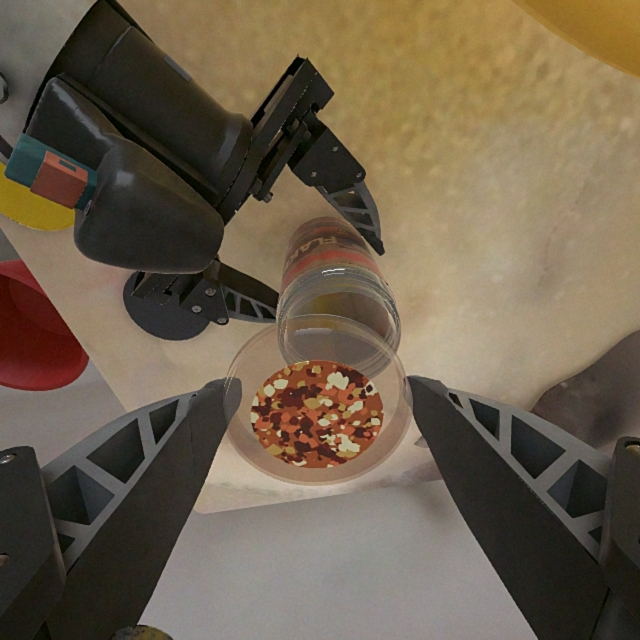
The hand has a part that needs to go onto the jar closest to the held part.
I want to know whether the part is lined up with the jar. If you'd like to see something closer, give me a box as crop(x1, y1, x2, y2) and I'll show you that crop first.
crop(150, 200, 500, 550)
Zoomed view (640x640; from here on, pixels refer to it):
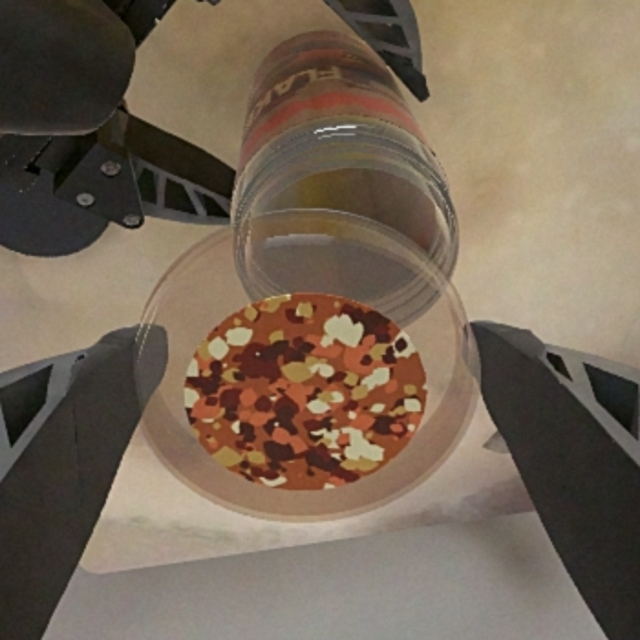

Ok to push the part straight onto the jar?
Not yet. Swing the part's tail end 8 deg further from the camera, pivoting on its leading end. Shift the part 1.2 cm to the right and 0.4 cm further from the camera. Then push it straight on.
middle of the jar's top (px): (348, 262)
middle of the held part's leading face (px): (304, 359)
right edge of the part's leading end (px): (469, 342)
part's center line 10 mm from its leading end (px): (306, 391)
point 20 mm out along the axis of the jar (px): (356, 311)
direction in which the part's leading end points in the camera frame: [-0.03, -0.38, 0.92]
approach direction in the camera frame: [-0.04, -0.50, 0.86]
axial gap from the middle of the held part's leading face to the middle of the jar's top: 3.8 cm
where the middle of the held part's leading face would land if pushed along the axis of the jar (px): (300, 253)
